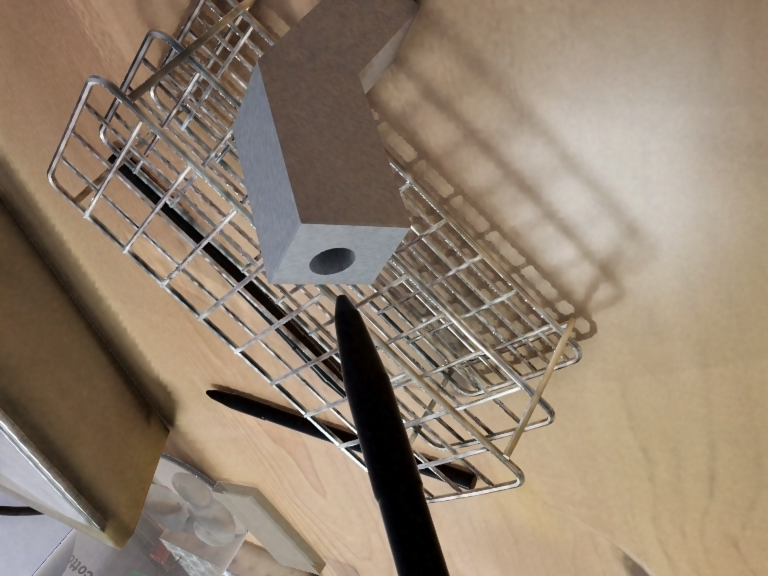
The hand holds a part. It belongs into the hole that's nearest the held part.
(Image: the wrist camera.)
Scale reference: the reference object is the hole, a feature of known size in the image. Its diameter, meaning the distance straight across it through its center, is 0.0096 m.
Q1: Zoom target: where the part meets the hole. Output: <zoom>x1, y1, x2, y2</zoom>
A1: <zoom>180, 190, 500, 510</zoom>
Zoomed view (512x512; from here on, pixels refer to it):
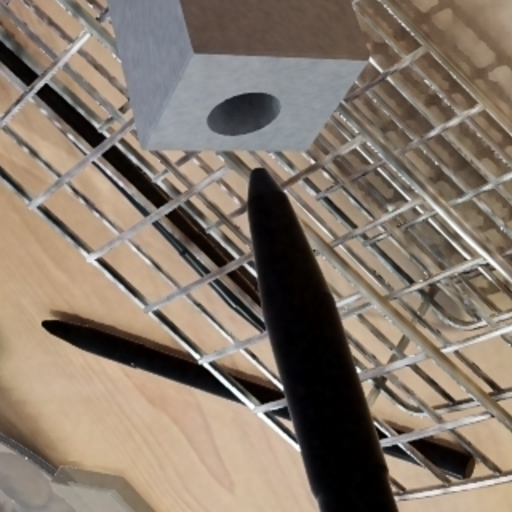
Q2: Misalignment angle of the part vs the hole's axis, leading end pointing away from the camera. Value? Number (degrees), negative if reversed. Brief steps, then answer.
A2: Leading end at (257, 170)
30 mm back along its center line: (321, 390)
If it were straight, that would be at (322, 399)
The difference has a component of 8.0 px toward the camera
At about 3.04 px/mm, that's 8.0 / 3.04 = 2.6 mm
Its rear end leans asin(2.6 / 30) = 5° that way, so its leading end points away from the camera
Final answer: 5
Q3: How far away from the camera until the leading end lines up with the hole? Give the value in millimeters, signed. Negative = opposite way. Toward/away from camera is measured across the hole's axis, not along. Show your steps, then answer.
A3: Leading end at (257, 170), hole at (244, 114)
Gap along the axis ≈ 9.7 mm
Pushed straight in, it lands at (239, 105)
Its miss has a component of 9.9 px toward the camera
Scale that way ≈ 4.25 px/mm
Offset = 9.9 / 4.25 = 2.3 mm
Final answer: 2.3
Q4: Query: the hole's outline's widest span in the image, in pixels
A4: 76
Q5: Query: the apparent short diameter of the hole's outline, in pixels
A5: 40
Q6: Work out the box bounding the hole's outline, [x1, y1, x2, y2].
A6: [206, 92, 281, 135]
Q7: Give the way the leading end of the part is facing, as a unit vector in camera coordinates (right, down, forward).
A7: [-0.26, -0.79, 0.56]
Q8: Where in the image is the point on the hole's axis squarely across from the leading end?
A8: (262, 178)
